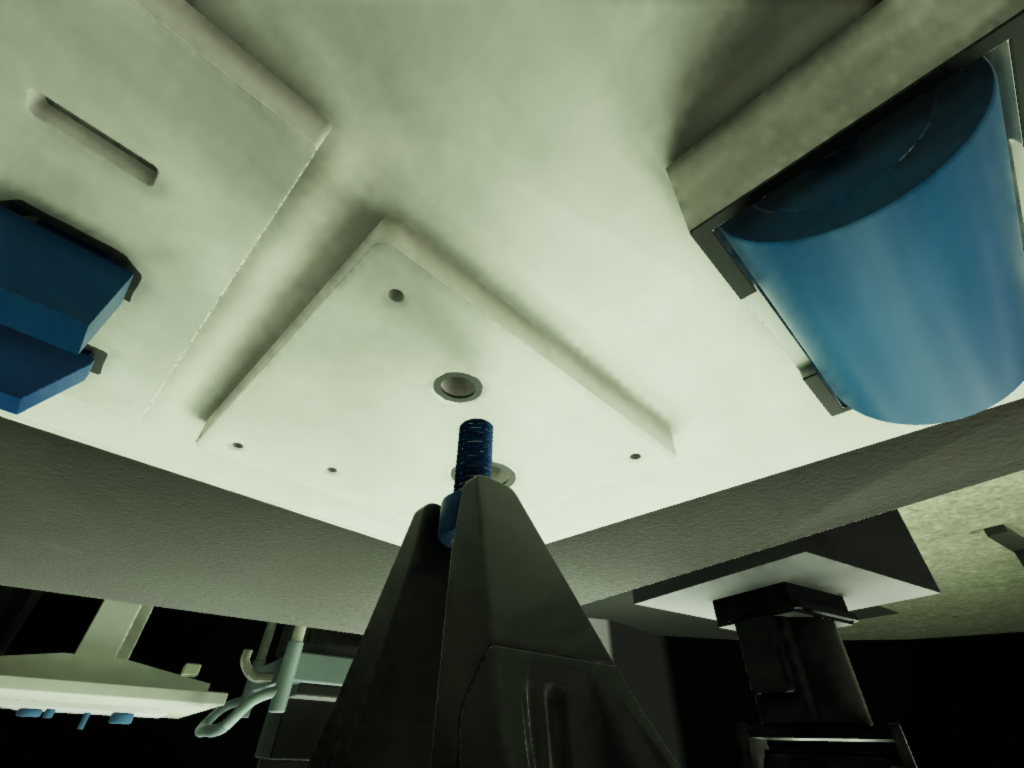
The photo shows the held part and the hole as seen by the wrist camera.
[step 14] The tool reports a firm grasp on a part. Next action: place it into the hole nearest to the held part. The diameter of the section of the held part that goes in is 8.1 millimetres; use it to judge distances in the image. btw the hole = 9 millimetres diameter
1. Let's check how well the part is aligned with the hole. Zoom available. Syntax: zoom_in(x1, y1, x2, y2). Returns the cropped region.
zoom_in(390, 330, 560, 500)
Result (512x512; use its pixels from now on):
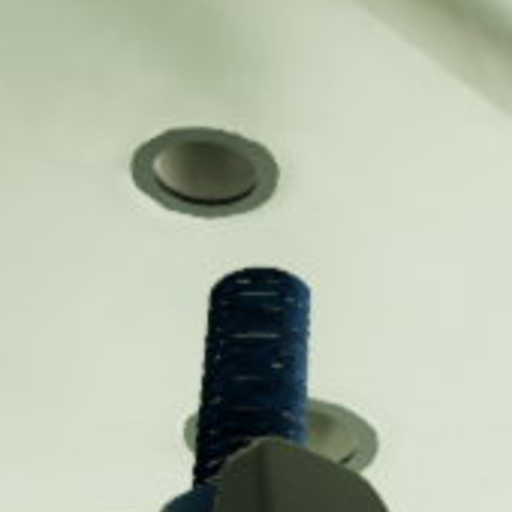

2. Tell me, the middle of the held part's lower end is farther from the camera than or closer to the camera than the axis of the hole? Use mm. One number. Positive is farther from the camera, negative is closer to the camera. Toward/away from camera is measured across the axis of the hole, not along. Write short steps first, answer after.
Leading end at [260, 294], hole at [205, 174]
Gap along the axis ≈ 13.0 mm
Pushed straight in, it lands at [272, 168]
Its miss has a component of 13.9 px closer to the camera
Scale that way ≈ 7.12 px/mm
Offset = 13.9 / 7.12 = 2.0 mm
Answer: -2.0

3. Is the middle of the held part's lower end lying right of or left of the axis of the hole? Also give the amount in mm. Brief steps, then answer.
Leading end at [260, 294], hole at [205, 174]
Gap along the axis ≈ 13.0 mm
Pushed straight in, it lands at [272, 168]
Its miss has a component of 65.6 px right
Scale that way ≈ 11.58 px/mm
Offset = 65.6 / 11.58 = 5.7 mm
Answer: Right, 5.7 mm
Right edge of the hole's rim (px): [258, 180]
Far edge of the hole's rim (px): [202, 206]
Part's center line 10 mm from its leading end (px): [253, 401]
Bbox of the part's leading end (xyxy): [209, 263, 310, 323]
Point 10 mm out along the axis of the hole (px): [192, 269]
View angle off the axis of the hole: 52°
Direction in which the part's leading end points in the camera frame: [0.00, -0.75, 0.66]
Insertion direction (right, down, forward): [0.03, -0.78, 0.63]
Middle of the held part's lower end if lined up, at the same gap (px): [188, 300]
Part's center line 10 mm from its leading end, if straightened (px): [249, 404]
